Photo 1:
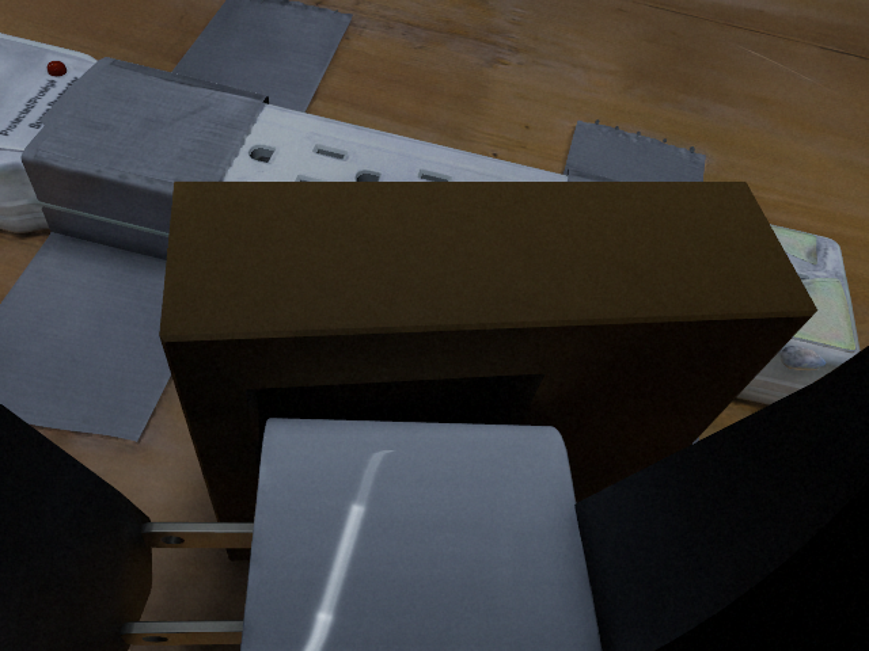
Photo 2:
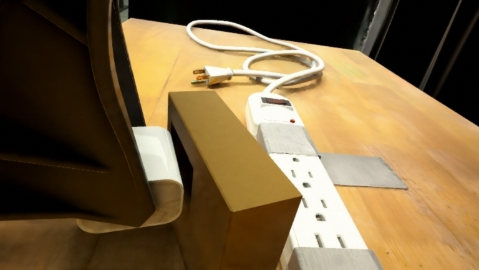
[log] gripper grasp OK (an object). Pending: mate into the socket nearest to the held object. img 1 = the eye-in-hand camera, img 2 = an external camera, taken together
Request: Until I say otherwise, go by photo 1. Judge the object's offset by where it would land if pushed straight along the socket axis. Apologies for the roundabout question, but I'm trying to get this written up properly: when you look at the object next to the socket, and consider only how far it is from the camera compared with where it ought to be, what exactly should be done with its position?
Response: Move it closer to the camera
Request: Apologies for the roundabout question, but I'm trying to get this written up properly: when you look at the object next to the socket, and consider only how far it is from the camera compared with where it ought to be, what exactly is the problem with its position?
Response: It's too far from the camera
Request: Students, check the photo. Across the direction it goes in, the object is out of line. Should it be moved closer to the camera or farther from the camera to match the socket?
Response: Closer
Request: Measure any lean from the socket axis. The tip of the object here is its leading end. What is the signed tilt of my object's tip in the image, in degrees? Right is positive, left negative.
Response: 5.3°
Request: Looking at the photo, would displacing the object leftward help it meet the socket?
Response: Yes
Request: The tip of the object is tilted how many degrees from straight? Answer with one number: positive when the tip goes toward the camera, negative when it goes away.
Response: -1.5°
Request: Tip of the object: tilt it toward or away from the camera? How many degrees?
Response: Toward, 1.5°
